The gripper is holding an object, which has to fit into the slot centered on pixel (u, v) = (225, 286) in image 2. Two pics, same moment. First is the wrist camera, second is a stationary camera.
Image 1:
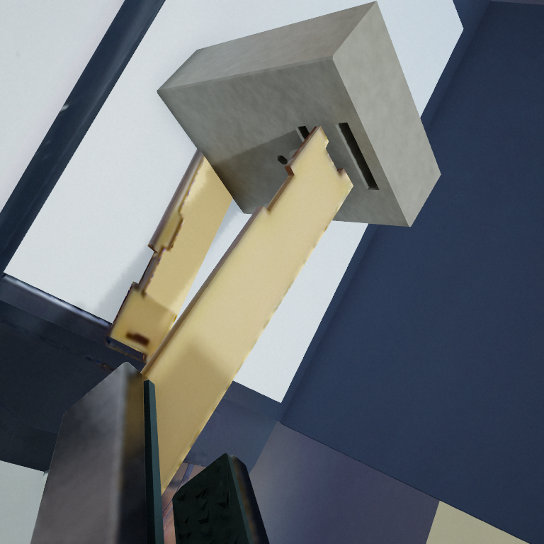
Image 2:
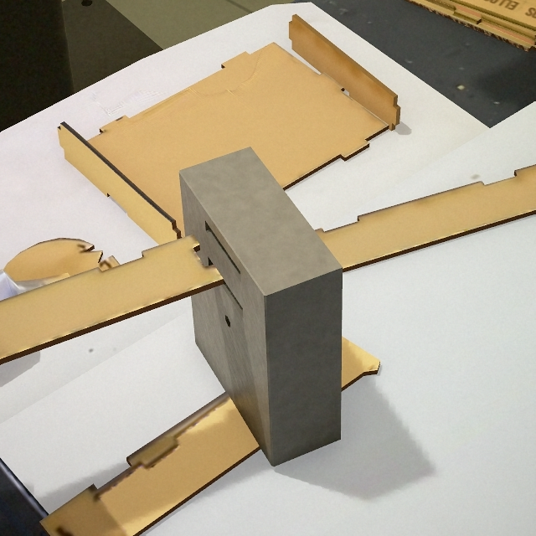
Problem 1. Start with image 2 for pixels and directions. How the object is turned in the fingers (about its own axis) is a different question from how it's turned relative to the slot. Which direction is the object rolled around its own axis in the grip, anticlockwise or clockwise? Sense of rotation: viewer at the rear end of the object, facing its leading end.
Clockwise
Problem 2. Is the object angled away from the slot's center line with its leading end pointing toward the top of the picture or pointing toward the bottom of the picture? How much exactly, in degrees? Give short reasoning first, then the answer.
Leading end at (208, 258)
50 mm back along its center line: (67, 307)
If it were straight, that would be at (67, 309)
The difference has a component of 1.4 px toward the top of the picture
At about 3.12 px/mm, that's 1.4 / 3.12 = 0.4 mm
Its rear end leans asin(0.4 / 50) = 0° that way
Final answer: 0 degrees
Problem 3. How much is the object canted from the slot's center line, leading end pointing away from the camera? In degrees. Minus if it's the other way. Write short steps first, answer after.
If it were straight, the object would be seen about 75° from end-on
It's seen about 74° from end-on
Its rear end leans 75 - 74 = 1° nearer to the camera, so its leading end points further from the camera
Final answer: +1
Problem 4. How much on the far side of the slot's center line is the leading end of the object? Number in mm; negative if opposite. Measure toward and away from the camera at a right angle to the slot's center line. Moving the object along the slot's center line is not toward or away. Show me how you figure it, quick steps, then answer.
Image 2: leading end at (208, 258), slot at (225, 286)
Image 1: leading end at (335, 156), slot at (317, 159)
Let g be the gap along the axis, d the offset away from image 2's camera, and s the offset downward in image 2
s ≈ -10.8 mm
In image 2 it looks 1.9 mm out along the axis: 0.96 g + 0.26 d = 1.9
In image 1 it looks 4.1 mm across the axis (right is positive): -0.99 d + 0.16 s = 4.1
Solving: g = 3.6 mm, d = -5.9 mm
Final answer: -5.9
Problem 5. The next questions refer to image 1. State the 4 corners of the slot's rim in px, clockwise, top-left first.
(294, 126), (305, 126), (339, 188), (328, 188)
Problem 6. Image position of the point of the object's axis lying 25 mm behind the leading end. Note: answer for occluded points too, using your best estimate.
(297, 212)
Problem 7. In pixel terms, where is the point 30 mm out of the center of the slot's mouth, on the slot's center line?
(272, 221)
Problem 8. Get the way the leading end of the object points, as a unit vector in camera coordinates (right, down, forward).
[0.50, -0.77, 0.40]
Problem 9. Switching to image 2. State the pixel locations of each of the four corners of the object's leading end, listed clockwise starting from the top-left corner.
(193, 234), (224, 278), (224, 283), (193, 239)
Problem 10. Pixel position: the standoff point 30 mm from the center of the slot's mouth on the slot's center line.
(143, 317)
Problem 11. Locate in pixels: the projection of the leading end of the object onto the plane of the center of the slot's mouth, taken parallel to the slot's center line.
(218, 254)
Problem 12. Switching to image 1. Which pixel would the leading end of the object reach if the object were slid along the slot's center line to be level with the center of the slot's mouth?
(340, 149)
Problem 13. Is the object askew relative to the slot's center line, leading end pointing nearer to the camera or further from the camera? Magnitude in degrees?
1 degree further
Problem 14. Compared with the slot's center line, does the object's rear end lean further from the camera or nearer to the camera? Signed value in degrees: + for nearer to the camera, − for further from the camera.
+1
